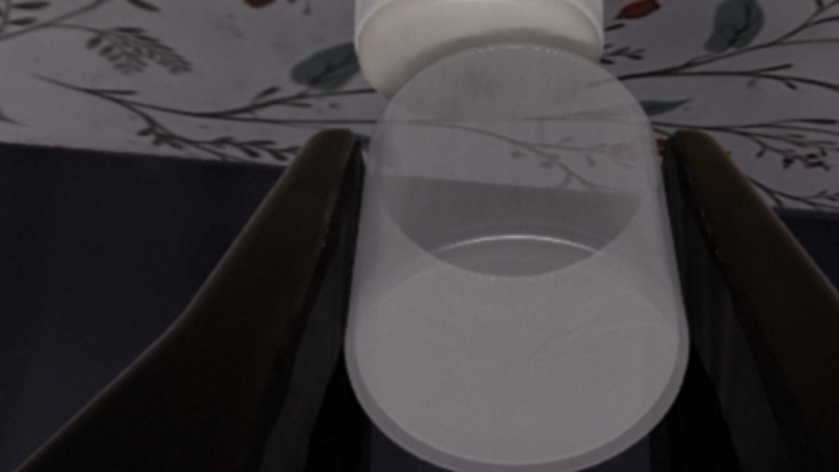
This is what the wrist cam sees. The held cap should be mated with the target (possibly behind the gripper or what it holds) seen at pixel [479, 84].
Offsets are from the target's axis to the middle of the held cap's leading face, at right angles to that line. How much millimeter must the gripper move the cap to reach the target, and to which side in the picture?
3.0 mm to the left

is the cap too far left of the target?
no

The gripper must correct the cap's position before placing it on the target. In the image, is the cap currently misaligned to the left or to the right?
To the right

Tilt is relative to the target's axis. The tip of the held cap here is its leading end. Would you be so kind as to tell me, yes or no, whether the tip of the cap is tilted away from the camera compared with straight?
Yes
